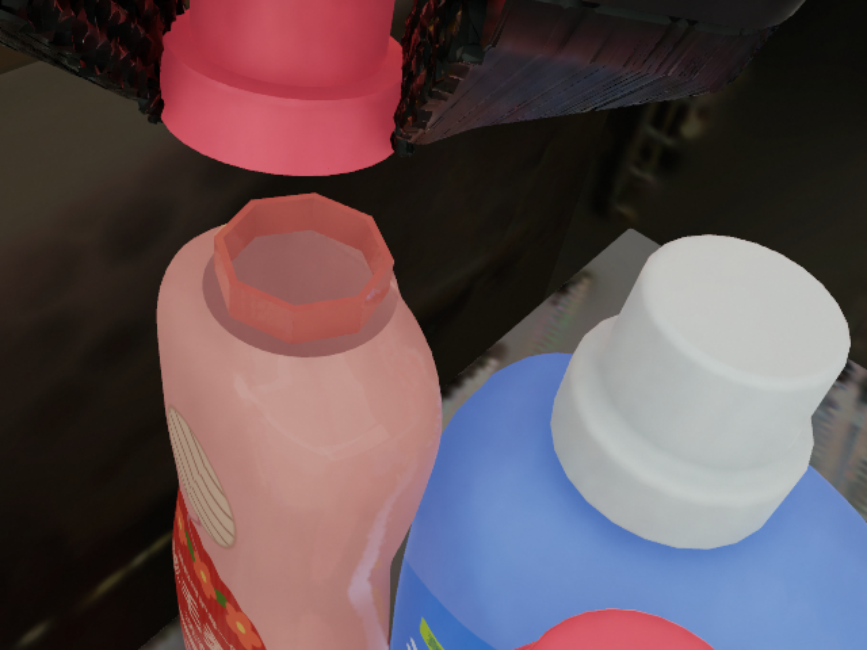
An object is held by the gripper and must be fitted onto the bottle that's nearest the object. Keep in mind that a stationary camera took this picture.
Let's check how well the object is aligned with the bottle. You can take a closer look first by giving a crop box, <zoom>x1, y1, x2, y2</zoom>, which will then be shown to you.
<zoom>40, 0, 500, 460</zoom>
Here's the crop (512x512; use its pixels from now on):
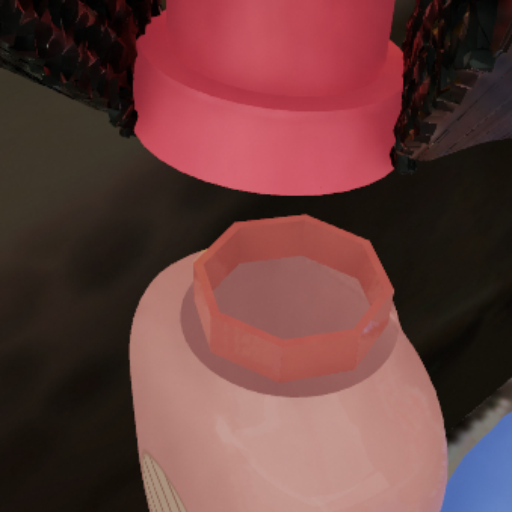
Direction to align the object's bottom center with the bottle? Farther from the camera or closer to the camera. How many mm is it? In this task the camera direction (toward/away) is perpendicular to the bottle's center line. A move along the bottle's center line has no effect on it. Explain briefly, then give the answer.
Bottom at [272, 125], bottle at [294, 276]
Gap along the axis ≈ 26.5 mm
Pushed straight on, it lands at [264, 271]
Its miss has a component of 2.1 px farther from the camera
Scale that way ≈ 4.35 px/mm
Offset = 2.1 / 4.35 = 0.5 mm
So: closer, 0.5 mm
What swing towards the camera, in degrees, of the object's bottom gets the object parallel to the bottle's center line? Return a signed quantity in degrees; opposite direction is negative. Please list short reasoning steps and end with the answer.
Bottom at [272, 125]
10 mm back along its center line: [277, 55]
If it were straight, that would be at [275, 59]
The difference has a component of 5.2 px farther from the camera
At about 4.08 px/mm, that's 5.2 / 4.08 = 1.3 mm
Its tail end leans asin(1.3 / 10) = 7° that way, so its bottom points closer to the camera
So: -7
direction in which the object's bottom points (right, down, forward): [-0.17, 0.77, 0.62]
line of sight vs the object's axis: 63°
